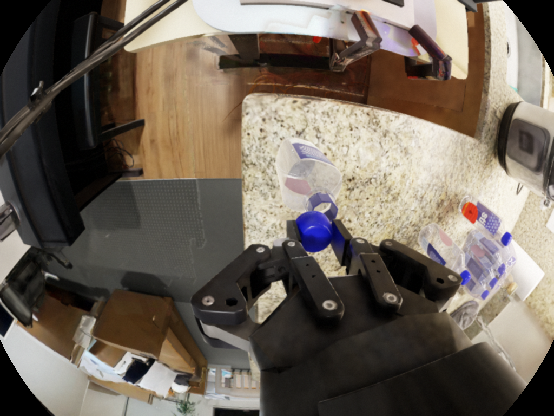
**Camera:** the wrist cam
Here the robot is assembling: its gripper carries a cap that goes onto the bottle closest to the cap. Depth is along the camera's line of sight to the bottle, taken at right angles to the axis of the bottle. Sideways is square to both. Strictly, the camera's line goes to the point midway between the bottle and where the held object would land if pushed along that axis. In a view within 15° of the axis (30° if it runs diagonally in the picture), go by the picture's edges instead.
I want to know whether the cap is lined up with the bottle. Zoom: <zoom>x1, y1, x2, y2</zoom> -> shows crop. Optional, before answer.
<zoom>240, 160, 350, 270</zoom>
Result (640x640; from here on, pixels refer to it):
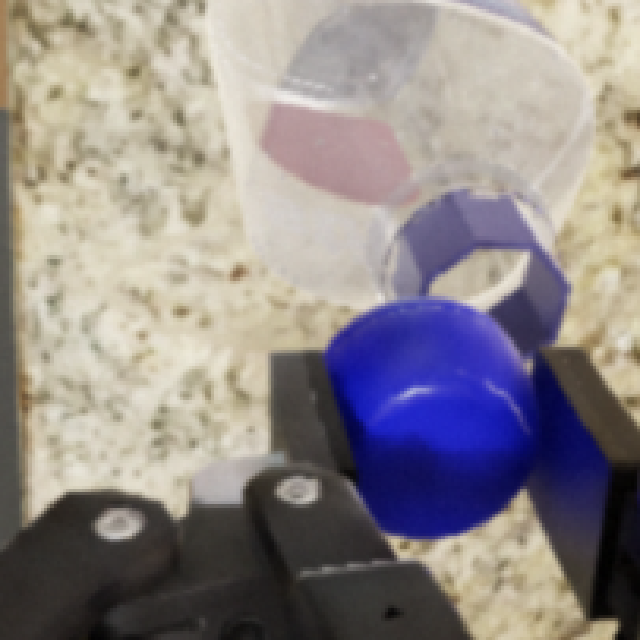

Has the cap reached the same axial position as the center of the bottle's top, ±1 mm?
No

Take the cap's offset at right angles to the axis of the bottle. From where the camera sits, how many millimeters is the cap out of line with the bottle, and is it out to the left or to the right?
15.3 mm, to the left

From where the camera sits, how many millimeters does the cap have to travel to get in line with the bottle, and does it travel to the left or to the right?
15.3 mm, to the right
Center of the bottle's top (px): [492, 311]
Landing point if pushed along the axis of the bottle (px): [396, 332]
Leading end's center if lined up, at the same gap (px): [516, 361]
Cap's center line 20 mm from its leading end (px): [437, 465]

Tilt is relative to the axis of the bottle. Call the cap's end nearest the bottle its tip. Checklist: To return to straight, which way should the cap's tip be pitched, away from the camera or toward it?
The tip should be pitched 4° toward the camera.

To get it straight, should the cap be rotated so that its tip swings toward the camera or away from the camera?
Toward the camera
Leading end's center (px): [414, 385]
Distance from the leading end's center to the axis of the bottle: 15.6 mm
